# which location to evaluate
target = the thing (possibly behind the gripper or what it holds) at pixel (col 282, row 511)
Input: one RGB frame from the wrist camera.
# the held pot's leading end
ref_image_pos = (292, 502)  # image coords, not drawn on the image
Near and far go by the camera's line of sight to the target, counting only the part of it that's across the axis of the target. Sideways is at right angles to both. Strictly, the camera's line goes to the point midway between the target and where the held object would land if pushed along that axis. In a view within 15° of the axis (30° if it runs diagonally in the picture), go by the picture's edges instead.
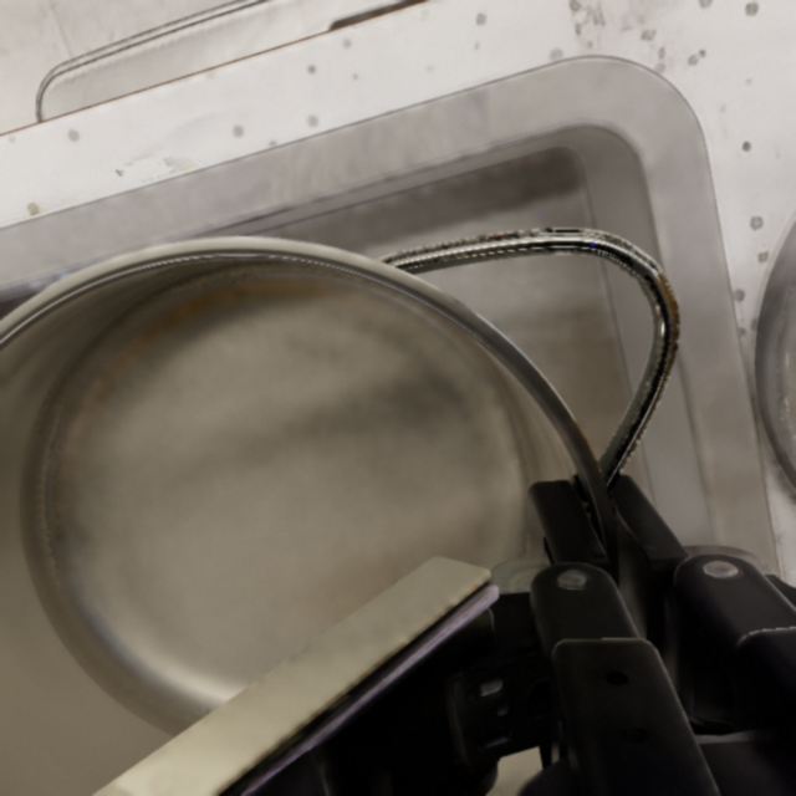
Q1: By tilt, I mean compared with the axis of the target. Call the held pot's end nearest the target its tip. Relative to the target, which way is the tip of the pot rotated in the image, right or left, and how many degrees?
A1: Left, 2 degrees
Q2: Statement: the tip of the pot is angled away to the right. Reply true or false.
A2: false
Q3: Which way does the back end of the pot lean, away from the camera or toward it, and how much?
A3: Toward the camera, 9 degrees.
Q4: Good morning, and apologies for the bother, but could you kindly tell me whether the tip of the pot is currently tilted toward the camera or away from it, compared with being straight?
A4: Away
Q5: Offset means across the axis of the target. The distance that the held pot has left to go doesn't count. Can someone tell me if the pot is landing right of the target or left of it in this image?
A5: It's landing right of it.
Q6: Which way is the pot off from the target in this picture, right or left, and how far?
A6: Right, 1.4 mm
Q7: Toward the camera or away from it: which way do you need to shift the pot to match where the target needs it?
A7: Away
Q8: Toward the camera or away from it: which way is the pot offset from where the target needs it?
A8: Toward
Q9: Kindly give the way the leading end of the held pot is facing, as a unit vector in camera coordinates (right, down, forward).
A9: [0.00, -0.20, 0.98]
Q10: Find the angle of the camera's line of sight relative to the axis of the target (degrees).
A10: 29°
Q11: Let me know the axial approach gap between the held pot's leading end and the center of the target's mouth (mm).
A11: 29.8 mm
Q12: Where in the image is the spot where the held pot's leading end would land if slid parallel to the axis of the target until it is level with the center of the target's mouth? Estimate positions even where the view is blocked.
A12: (315, 455)
